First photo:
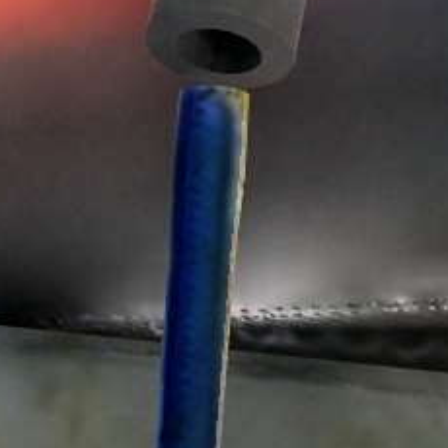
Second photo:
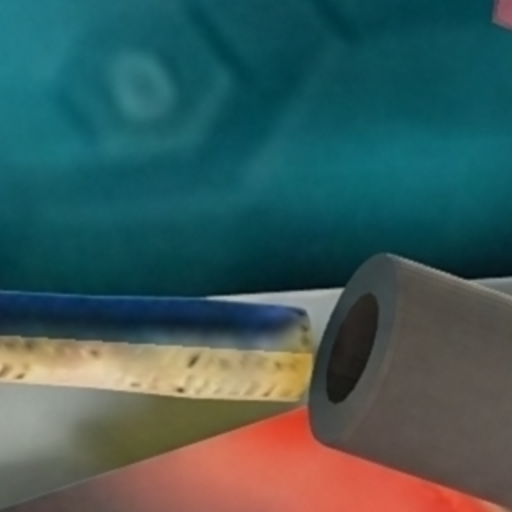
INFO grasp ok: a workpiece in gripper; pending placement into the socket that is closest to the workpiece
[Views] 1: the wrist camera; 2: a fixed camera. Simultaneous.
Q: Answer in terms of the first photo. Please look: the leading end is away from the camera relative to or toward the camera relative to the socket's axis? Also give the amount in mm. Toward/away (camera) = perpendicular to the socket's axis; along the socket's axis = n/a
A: 2.0 mm away
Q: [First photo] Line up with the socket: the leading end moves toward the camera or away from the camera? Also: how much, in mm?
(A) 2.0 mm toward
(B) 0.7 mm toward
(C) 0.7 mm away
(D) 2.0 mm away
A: A
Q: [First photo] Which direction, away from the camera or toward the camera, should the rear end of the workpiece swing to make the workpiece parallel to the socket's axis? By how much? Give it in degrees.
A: 13.0° toward
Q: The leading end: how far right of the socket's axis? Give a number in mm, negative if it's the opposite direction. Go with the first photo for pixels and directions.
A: 0.5
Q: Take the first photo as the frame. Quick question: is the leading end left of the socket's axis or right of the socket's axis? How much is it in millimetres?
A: 0.5 mm right
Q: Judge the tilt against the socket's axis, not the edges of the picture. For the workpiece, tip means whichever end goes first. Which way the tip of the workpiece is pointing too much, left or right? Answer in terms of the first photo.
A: It points too much to the left.
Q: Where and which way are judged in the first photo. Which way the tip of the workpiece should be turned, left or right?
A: It should be turned to the right.
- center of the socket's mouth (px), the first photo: x=218, y=52
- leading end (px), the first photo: x=214, y=93
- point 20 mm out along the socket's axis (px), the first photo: x=183, y=218
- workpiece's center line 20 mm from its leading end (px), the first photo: x=200, y=269
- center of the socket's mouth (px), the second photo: x=352, y=348
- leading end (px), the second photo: x=298, y=353
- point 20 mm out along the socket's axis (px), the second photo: x=137, y=273
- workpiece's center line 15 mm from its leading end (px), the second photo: x=126, y=343
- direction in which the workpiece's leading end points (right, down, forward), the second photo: [0.97, 0.06, 0.25]
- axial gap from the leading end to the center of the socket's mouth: 4.1 mm
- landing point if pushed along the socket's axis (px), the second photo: x=342, y=369
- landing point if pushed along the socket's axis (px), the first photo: x=220, y=61
